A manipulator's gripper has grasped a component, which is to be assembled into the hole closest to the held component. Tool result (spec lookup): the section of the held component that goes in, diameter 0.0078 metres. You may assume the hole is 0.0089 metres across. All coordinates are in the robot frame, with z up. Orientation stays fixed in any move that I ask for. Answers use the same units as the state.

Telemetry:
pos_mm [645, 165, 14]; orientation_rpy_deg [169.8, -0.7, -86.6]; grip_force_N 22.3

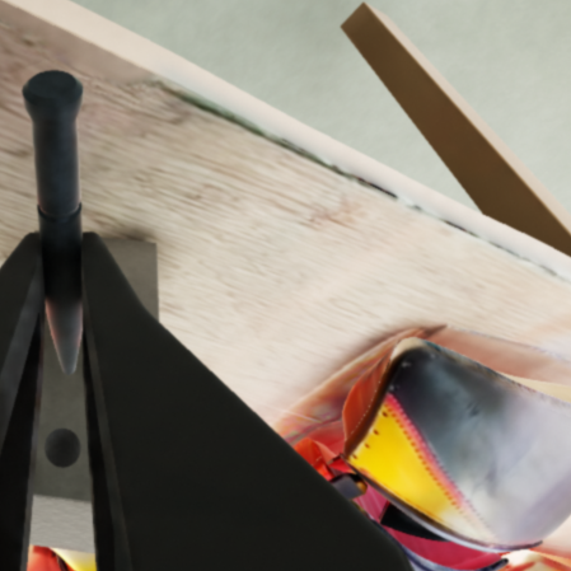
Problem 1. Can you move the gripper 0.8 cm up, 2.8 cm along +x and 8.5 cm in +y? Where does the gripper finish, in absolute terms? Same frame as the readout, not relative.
[673, 250, 22]
